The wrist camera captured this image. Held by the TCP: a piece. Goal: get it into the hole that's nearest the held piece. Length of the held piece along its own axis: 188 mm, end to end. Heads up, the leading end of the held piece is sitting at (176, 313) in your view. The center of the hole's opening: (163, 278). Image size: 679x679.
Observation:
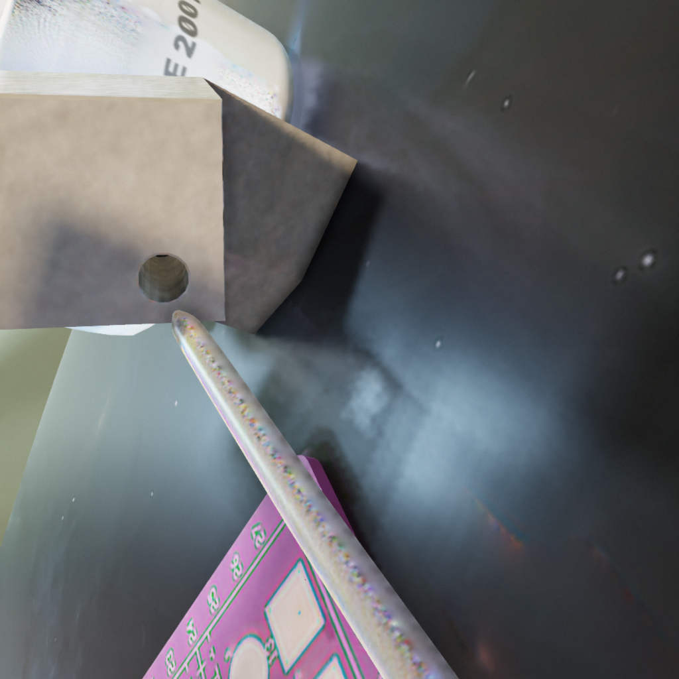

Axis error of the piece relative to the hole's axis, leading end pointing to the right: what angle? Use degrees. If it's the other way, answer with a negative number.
-15.0
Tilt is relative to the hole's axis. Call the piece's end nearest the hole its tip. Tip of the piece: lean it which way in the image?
Right
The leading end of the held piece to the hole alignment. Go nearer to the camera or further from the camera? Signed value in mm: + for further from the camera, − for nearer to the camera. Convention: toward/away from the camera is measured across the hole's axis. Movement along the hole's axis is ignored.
1
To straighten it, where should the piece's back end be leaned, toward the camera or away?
It should be leaned toward the camera.
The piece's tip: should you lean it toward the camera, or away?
away
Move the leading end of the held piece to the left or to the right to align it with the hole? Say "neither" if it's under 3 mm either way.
neither
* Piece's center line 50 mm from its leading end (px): (363, 613)
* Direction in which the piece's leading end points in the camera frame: [-0.46, -0.51, 0.72]
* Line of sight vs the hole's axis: 18.1 deg
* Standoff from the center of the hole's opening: 16 mm
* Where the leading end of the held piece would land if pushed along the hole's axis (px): (173, 274)
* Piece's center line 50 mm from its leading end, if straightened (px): (198, 565)
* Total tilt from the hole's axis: 18.4 deg
